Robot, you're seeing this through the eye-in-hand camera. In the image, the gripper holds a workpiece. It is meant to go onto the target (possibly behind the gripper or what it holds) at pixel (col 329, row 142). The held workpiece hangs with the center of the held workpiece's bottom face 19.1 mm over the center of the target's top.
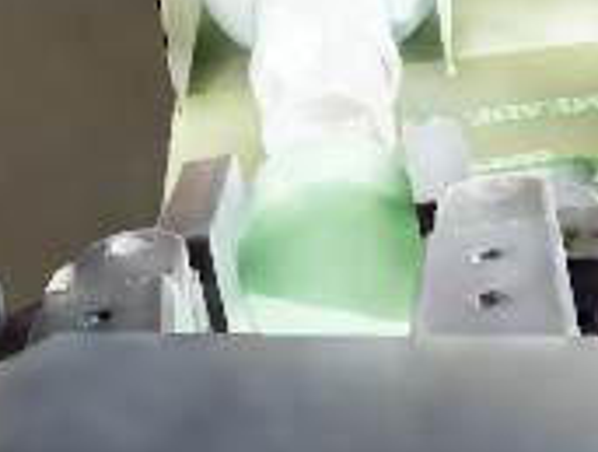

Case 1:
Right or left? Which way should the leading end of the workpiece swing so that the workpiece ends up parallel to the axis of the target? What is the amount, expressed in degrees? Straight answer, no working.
1° left
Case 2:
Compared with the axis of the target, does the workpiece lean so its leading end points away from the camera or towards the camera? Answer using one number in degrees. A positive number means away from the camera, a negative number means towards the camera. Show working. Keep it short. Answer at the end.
If it were straight, the workpiece would be seen about 37° from end-on
It's seen about 19° from end-on
Its tail end leans 37 - 19 = 18° towards the camera, so its leading end points away from the camera
=> 18
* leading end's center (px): [332, 218]
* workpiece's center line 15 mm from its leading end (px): [333, 256]
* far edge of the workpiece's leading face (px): [337, 302]
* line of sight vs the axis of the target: 33°
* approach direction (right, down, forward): [-0.03, -0.46, 0.89]
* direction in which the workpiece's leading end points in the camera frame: [0.00, -0.17, 0.99]
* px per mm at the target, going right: 6.5
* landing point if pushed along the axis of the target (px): [328, 142]
